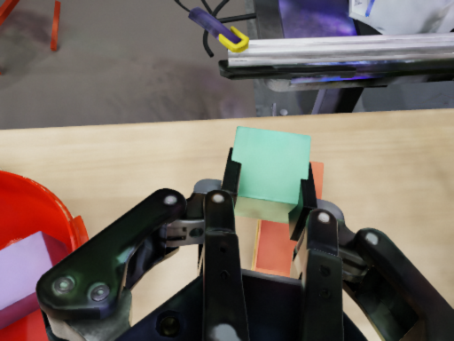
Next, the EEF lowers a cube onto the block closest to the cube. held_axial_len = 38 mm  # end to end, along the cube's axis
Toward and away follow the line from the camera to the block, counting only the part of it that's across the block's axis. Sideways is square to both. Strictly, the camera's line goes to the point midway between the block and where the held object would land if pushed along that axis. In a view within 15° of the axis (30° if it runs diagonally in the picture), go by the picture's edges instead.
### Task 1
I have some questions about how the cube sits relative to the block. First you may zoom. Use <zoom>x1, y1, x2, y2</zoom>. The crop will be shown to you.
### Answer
<zoom>130, 90, 380, 340</zoom>
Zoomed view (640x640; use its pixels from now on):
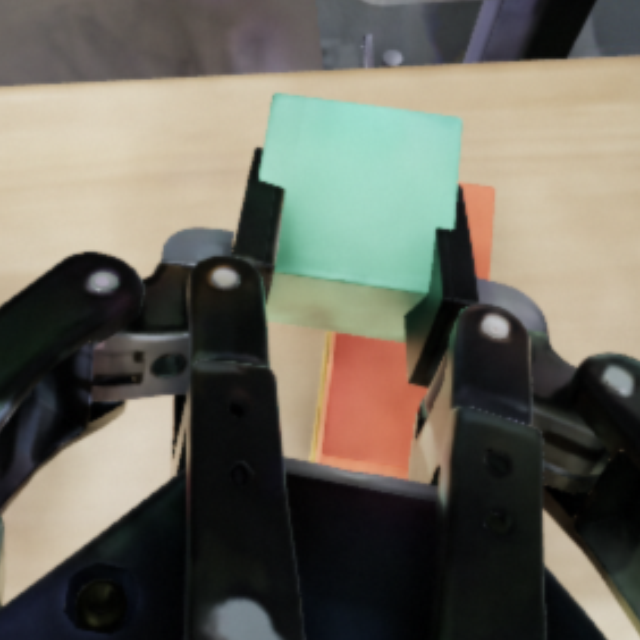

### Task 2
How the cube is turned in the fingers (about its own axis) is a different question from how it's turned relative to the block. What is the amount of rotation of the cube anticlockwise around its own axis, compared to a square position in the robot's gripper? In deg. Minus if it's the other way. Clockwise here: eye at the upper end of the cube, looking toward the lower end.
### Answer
1.1

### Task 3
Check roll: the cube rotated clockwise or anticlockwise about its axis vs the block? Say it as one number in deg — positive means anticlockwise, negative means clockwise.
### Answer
1.0

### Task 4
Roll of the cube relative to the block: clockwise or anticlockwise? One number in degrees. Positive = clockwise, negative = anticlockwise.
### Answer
-1.0

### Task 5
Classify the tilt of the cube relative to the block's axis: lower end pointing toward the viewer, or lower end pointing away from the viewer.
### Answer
away

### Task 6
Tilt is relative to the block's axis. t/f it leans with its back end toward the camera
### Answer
true

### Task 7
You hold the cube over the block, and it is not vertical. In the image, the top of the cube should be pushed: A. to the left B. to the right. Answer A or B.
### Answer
A
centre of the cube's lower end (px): (334, 254)
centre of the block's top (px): (414, 311)
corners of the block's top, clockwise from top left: (358, 166), (496, 186), (479, 481), (320, 454)
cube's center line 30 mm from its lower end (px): (351, 206)
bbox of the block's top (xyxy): [320, 166, 496, 481]
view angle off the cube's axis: 19.0°
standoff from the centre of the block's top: 26.7 mm
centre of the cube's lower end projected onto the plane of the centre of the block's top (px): (326, 294)
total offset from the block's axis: 22.2 mm
